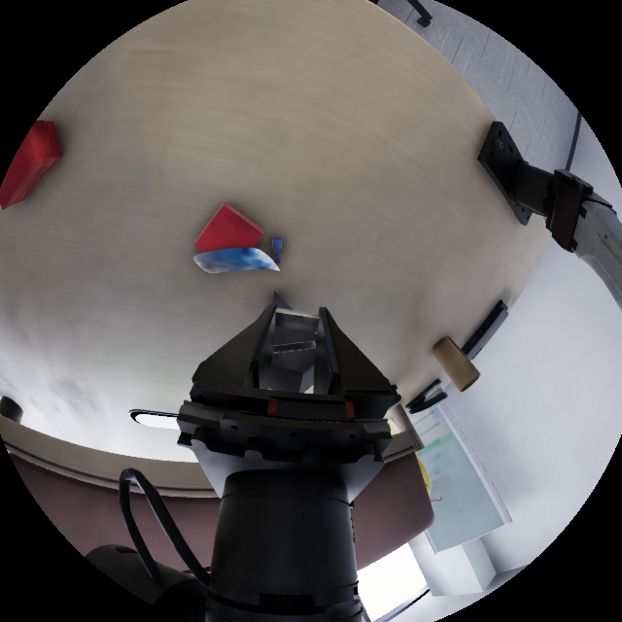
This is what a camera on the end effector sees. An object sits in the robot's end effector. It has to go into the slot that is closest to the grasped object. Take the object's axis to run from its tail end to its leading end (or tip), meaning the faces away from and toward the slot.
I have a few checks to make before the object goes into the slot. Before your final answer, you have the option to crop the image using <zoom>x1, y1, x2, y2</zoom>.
<zoom>260, 280, 360, 380</zoom>
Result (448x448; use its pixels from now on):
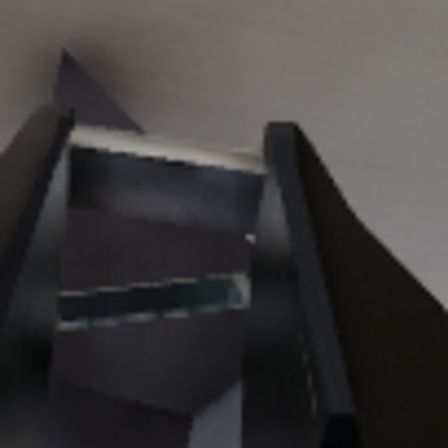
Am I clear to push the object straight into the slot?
Not yet. Swing the object's tail end 7 deg nearer to the camera, pivoting on its leading end. Turn it 22 deg anticlockwise, as seen from its tail end. Then push it straight in.
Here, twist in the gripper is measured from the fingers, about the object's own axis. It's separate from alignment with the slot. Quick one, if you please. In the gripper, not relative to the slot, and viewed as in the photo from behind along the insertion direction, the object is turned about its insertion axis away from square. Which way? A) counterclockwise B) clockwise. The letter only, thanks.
B
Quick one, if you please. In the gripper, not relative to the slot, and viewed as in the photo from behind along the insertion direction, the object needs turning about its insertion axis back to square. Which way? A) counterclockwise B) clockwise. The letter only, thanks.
A
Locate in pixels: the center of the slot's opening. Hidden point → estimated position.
[150, 301]
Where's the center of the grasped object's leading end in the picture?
[163, 210]
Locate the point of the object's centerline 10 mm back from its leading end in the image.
[171, 155]
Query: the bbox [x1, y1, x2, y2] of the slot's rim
[54, 275, 246, 328]
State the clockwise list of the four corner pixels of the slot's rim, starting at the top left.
[54, 296], [233, 275], [246, 304], [62, 328]
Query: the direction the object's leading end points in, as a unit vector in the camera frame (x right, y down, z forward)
[-0.14, 0.85, 0.50]
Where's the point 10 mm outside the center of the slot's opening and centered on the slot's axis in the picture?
[156, 258]
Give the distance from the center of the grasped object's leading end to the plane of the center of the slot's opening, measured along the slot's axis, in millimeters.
20.3
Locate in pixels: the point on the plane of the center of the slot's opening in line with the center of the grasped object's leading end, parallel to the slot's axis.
[151, 301]
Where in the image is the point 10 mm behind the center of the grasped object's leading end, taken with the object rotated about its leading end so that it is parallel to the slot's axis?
[170, 159]
